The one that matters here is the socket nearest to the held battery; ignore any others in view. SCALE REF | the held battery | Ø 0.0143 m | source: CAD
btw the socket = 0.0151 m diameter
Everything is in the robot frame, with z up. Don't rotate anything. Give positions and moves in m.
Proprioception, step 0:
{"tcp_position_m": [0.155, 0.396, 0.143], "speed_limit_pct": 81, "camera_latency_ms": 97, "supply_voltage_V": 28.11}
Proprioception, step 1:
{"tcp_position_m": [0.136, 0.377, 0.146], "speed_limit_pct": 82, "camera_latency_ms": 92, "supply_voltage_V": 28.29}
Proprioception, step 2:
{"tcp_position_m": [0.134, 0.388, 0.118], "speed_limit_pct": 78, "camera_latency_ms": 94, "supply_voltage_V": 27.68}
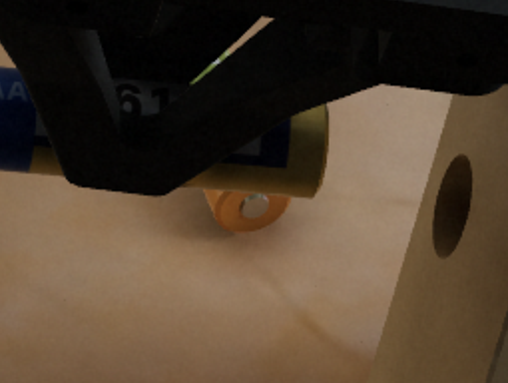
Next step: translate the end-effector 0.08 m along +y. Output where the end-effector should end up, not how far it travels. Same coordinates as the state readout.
[0.134, 0.468, 0.118]

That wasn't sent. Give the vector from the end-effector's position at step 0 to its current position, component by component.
[-0.021, -0.008, -0.025]
